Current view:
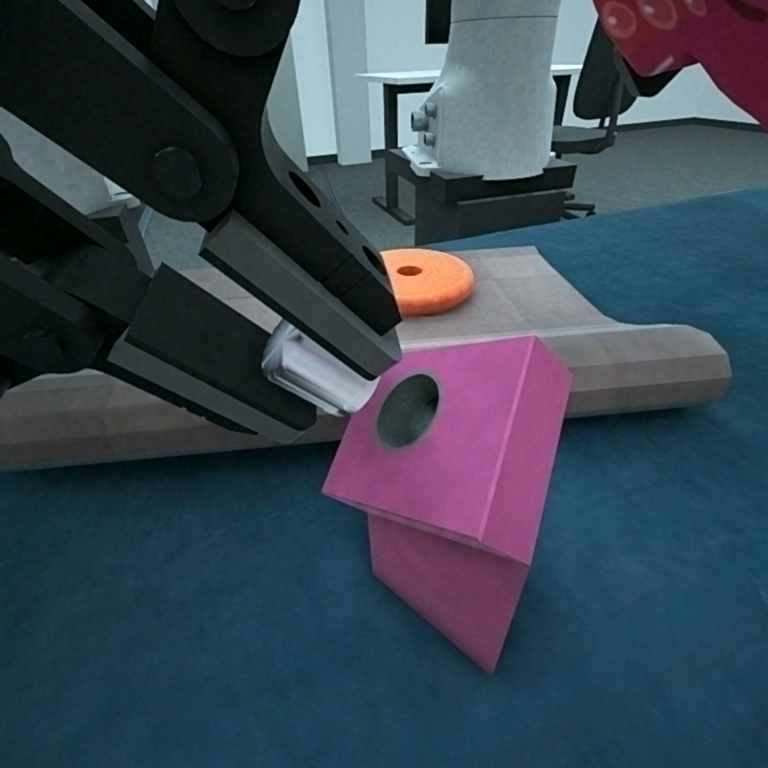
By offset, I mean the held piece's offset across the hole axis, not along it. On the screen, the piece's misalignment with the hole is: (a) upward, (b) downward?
(b) downward
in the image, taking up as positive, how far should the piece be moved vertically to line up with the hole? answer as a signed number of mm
+1 mm
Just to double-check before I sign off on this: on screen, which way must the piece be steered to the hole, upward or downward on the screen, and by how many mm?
Upward, 1 mm
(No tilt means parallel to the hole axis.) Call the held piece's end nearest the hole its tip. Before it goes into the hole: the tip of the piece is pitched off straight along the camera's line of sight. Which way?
Away from the lens
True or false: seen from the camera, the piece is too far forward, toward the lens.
True
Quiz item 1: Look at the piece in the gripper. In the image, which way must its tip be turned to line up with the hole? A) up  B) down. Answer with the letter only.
B
